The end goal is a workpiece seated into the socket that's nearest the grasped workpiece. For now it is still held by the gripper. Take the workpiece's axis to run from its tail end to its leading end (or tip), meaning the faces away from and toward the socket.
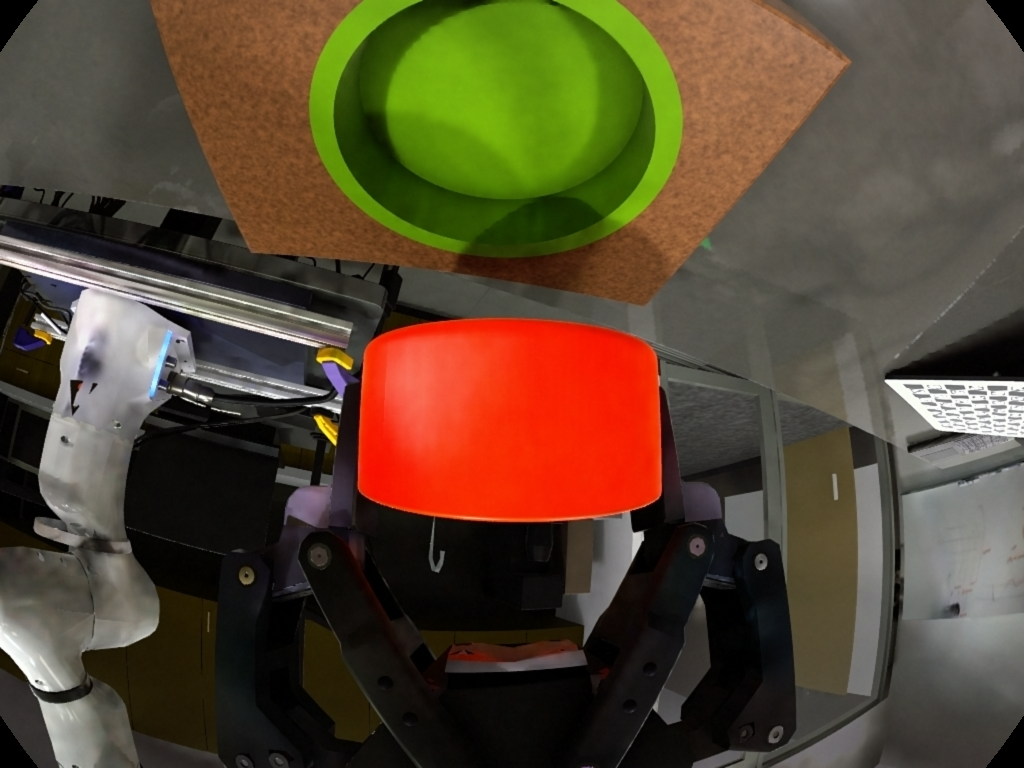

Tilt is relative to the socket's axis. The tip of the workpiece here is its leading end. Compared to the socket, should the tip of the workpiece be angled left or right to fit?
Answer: Right.
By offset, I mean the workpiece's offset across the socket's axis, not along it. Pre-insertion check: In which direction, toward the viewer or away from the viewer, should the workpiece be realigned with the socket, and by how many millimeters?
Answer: Toward the viewer, 32 mm
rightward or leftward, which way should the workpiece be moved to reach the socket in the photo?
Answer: leftward
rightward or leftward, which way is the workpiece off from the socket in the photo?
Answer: rightward
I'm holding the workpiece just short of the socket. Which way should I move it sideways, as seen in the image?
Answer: Left.
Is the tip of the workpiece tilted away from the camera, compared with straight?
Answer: No
